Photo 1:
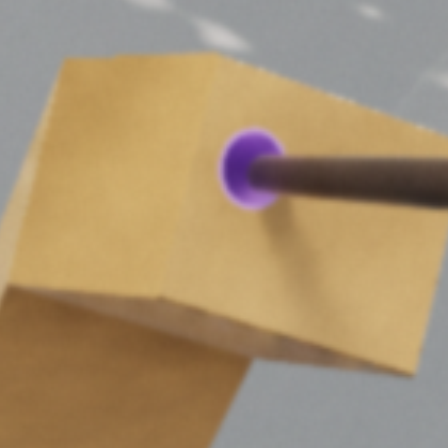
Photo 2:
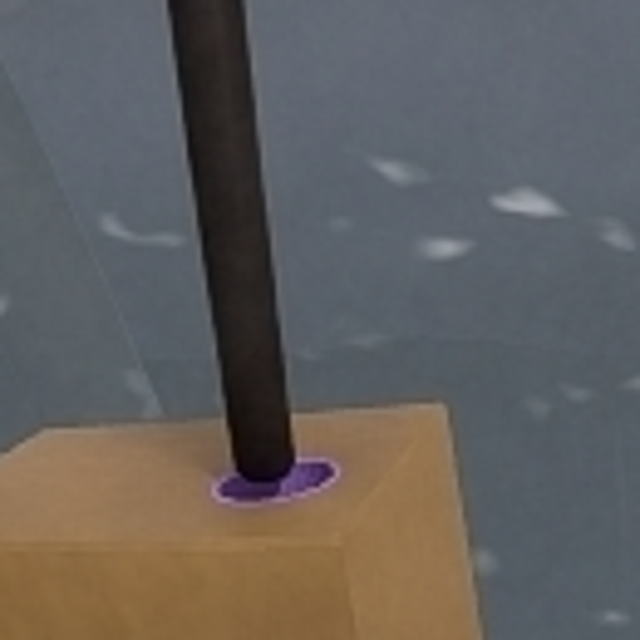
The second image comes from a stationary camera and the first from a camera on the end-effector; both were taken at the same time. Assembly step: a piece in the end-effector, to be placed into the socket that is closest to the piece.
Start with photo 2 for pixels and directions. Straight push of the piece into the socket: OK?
Not yet. Swing the piece's rear end 2.7 degrees left, pivoting on its leading end. Then slide it straight in.
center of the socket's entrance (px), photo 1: (253, 168)
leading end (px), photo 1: (259, 174)
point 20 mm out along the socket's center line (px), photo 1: (375, 171)
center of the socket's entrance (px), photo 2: (276, 480)
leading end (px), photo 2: (266, 477)
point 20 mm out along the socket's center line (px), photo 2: (214, 136)
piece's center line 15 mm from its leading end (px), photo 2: (232, 221)
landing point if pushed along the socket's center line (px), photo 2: (266, 479)
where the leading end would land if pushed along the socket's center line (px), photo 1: (258, 174)
